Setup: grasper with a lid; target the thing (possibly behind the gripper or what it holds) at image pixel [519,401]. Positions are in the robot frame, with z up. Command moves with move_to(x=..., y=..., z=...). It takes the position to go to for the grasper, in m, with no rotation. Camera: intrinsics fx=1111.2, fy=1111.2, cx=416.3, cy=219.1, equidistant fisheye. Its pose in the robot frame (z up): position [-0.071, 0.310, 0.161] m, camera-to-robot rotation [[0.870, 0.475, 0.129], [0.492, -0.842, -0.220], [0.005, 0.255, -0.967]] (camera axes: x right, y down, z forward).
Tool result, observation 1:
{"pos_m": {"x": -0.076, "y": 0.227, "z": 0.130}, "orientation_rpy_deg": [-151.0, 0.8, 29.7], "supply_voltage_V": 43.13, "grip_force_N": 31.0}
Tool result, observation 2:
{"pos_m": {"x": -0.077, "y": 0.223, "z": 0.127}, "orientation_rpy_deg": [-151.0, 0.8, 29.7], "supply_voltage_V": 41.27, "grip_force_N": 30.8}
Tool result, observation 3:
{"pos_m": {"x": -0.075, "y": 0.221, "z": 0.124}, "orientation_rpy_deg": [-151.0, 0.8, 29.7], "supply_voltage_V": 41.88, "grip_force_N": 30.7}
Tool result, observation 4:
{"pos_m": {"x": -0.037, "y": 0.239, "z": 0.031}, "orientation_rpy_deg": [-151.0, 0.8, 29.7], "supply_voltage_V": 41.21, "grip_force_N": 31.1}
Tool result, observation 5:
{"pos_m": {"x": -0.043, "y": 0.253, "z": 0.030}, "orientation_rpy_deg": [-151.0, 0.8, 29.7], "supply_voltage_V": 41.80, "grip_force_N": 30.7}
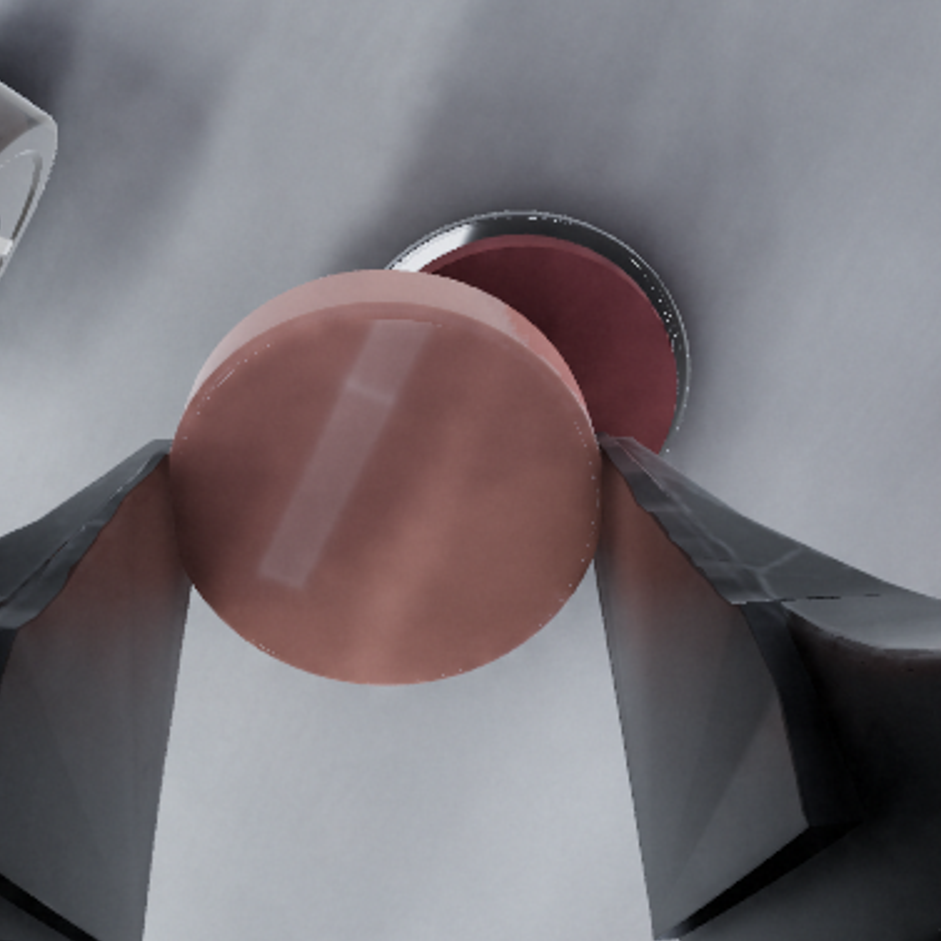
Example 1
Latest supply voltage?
41.80 V
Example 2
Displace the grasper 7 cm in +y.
move_to(x=-0.043, y=0.323, z=0.030)
